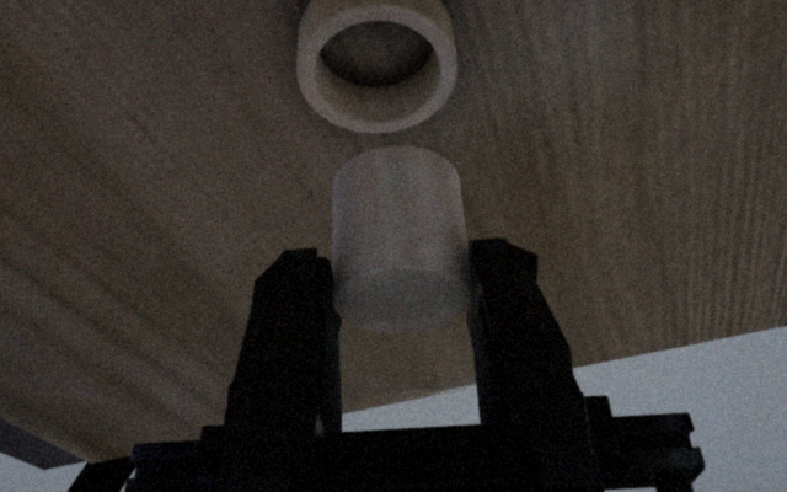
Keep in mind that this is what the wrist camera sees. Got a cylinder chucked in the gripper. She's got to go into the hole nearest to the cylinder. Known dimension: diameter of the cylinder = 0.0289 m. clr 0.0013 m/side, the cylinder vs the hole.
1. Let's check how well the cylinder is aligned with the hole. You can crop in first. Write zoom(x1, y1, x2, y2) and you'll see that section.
zoom(220, 0, 670, 450)
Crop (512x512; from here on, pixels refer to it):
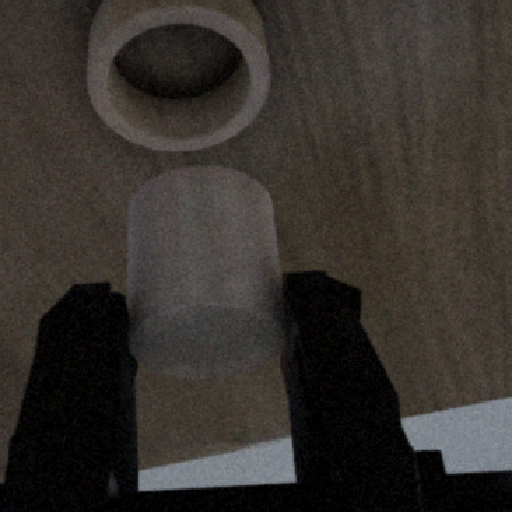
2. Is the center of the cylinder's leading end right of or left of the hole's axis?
Right
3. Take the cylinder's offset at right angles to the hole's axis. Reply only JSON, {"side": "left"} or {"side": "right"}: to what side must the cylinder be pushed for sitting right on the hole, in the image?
{"side": "left"}
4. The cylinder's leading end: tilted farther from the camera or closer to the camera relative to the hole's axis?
Closer
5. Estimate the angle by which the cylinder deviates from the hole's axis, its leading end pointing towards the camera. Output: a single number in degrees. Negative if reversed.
4.6
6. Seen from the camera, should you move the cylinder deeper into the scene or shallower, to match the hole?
Shallower
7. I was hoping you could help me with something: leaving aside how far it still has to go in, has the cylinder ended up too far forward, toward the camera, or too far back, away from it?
back
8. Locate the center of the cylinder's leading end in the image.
[200, 212]
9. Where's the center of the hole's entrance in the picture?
[179, 86]
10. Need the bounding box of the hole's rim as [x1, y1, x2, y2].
[107, 25, 249, 139]
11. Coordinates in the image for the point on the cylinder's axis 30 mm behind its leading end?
[207, 344]
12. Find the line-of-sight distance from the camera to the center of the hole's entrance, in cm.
18.6 cm
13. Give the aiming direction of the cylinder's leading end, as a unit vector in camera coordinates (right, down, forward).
[-0.04, -0.84, 0.54]
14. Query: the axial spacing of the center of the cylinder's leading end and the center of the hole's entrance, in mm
35 mm
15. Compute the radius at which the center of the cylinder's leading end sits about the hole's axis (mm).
4 mm
